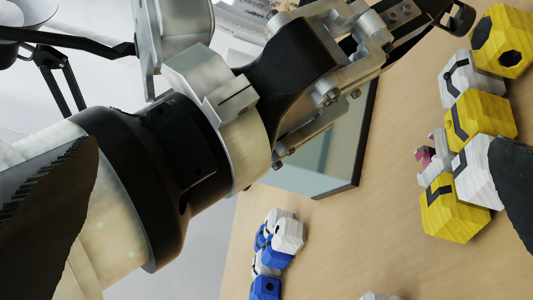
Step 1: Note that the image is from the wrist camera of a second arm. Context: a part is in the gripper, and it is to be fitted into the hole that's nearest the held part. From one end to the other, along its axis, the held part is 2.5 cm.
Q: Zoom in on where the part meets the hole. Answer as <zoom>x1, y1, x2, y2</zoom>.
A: <zoom>430, 0, 530, 100</zoom>
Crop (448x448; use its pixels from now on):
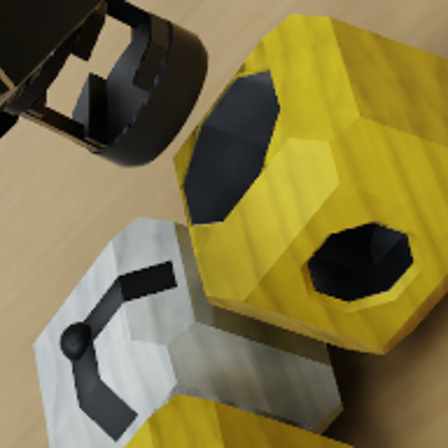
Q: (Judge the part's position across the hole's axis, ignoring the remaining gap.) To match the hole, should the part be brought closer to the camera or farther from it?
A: Closer
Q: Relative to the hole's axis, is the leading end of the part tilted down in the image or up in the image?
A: down
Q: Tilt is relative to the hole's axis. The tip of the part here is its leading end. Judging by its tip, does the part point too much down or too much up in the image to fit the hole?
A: down
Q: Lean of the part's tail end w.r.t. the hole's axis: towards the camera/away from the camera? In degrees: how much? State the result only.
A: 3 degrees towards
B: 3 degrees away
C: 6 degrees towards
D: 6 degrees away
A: D
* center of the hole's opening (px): (229, 147)
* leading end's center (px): (170, 107)
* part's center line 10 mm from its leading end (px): (96, 70)
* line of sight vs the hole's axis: 64 degrees
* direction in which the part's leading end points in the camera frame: [0.91, 0.40, 0.13]
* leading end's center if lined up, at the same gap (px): (185, 132)
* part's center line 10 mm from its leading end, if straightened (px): (94, 81)
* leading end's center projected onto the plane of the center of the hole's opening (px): (214, 122)
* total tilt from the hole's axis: 9 degrees
